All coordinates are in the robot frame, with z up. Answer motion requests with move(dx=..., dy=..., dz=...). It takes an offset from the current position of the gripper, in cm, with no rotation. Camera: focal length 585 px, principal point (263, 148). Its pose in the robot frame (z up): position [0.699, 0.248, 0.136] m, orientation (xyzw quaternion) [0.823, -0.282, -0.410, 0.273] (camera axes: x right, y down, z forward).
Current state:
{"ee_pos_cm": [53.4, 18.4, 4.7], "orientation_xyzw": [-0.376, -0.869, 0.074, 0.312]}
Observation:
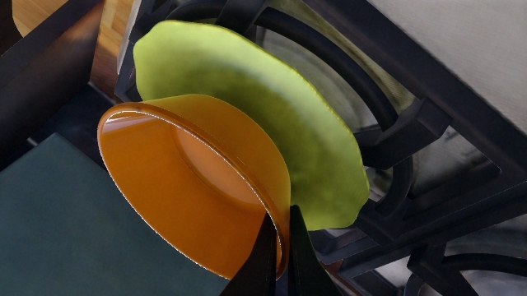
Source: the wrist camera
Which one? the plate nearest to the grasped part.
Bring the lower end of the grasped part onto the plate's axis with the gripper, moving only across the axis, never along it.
move(dx=0.4, dy=0.2, dz=0.0)
